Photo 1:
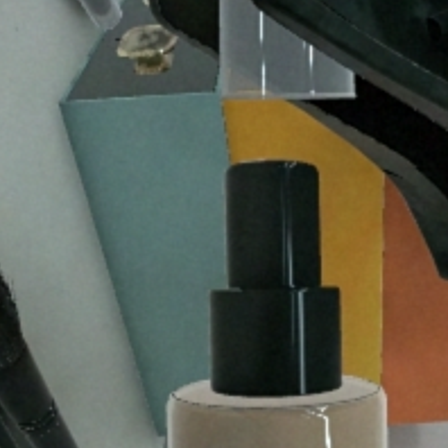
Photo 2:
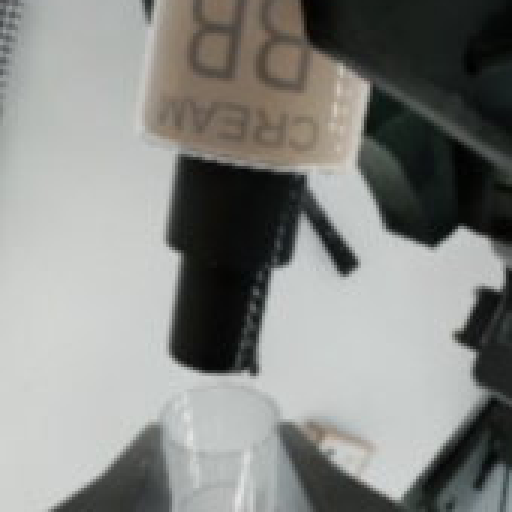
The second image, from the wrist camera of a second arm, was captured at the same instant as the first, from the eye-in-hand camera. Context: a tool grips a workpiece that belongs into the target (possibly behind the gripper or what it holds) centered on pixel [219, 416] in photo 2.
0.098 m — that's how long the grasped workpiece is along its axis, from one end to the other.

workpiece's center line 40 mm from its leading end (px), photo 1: [277, 401]
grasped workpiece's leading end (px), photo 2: [210, 358]
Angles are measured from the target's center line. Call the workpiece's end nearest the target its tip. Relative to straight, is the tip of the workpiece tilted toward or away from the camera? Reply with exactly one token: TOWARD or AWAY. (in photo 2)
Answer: TOWARD
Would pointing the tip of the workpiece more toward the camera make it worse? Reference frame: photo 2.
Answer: Yes
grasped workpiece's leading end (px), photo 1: [271, 165]
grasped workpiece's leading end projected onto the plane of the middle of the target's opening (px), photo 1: [269, 98]
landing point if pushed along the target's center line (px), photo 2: [212, 408]
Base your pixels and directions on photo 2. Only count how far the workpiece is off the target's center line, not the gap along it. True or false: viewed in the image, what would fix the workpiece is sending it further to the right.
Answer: True
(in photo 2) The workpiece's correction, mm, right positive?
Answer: 1 mm
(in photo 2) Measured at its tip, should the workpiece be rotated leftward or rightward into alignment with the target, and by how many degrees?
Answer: Rightward, 11°
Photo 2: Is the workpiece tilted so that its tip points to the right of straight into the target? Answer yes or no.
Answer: no
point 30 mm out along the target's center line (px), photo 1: [291, 274]
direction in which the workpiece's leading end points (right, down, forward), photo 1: [-0.02, -1.00, -0.04]
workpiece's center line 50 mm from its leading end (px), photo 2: [256, 79]
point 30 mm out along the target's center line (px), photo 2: [213, 269]
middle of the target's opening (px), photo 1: [287, 98]
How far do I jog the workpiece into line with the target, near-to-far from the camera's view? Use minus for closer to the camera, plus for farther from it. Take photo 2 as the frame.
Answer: -3 mm
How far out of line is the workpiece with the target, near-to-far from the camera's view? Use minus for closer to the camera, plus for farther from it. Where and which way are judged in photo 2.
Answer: +3 mm
